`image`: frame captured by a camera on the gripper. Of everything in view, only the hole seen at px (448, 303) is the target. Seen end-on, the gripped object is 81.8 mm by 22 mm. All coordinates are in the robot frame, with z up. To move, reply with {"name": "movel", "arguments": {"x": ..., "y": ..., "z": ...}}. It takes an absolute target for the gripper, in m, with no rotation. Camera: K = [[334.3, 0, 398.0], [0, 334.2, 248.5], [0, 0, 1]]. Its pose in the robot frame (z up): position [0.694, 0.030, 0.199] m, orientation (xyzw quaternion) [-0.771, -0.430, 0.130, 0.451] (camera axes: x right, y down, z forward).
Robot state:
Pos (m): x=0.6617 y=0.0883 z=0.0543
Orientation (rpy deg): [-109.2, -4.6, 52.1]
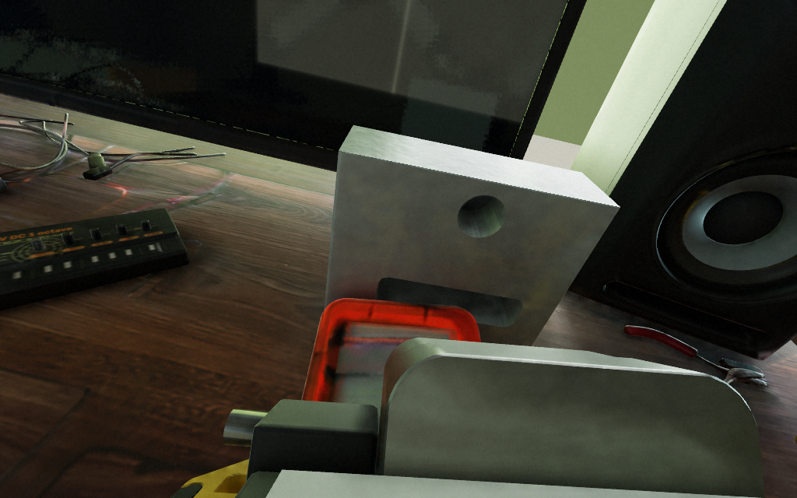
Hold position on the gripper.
{"name": "movel", "arguments": {"x": 0.6617, "y": 0.0883, "z": 0.0543}}
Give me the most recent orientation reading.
[-109.2, -4.6, 52.1]
